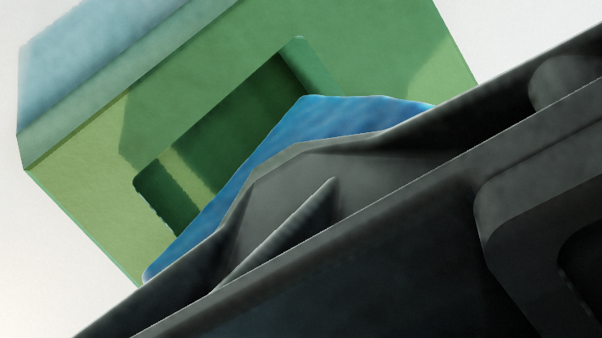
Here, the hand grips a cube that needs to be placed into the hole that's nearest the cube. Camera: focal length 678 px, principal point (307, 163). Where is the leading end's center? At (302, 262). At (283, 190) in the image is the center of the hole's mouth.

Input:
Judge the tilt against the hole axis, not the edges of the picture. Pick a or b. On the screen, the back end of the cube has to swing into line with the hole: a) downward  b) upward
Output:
a
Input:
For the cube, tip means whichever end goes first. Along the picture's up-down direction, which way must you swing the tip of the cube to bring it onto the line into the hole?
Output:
Upward
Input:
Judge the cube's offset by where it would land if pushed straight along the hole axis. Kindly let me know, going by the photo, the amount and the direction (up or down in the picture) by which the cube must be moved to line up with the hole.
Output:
Up, 8.3 mm
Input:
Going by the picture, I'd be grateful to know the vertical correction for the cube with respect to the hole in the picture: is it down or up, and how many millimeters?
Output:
Up, 8.3 mm
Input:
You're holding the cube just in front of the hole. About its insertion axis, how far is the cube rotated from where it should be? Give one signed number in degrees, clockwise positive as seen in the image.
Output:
-3°
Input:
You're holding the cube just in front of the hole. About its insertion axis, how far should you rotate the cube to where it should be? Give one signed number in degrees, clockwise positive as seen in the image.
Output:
+3°
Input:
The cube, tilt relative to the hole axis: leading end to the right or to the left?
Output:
Left
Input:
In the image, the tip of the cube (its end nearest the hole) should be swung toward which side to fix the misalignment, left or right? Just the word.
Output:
right
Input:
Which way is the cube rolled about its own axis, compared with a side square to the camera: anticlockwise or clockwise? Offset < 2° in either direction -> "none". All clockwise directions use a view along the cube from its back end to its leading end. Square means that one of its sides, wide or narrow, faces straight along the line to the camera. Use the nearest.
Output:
Clockwise
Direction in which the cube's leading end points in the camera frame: [-0.47, -0.09, 0.88]
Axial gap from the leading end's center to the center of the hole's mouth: 35.5 mm
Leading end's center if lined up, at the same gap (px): (339, 224)
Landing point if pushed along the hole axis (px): (252, 221)
